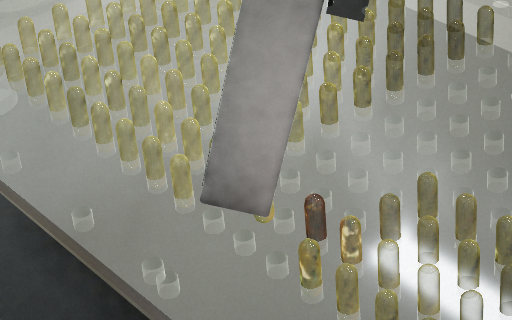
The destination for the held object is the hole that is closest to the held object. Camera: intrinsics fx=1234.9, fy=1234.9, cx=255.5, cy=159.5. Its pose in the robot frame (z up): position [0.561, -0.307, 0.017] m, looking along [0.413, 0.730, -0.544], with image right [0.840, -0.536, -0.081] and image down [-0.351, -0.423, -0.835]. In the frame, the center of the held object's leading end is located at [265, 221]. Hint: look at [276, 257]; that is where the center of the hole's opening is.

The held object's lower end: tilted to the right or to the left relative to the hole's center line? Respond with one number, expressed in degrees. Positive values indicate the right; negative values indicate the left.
2
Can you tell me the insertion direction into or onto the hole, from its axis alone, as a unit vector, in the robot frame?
[0.00, 0.00, -1.00]
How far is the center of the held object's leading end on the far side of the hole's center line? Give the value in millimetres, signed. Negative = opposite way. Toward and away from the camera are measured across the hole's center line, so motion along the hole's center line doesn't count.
0.6
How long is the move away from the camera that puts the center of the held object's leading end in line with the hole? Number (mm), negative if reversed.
-0.6
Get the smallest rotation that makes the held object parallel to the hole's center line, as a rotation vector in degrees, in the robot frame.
[1, 1, 0]
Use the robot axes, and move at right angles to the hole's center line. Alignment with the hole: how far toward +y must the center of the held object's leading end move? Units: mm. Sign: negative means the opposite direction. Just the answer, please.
-1.7
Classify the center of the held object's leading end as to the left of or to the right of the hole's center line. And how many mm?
left, 2.3 mm
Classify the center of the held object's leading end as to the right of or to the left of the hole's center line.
left
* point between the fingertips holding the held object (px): [238, 186]
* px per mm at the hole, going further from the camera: 2.1
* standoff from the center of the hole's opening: 12.9 mm
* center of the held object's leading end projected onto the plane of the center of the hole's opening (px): [268, 257]
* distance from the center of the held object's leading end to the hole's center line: 2.4 mm
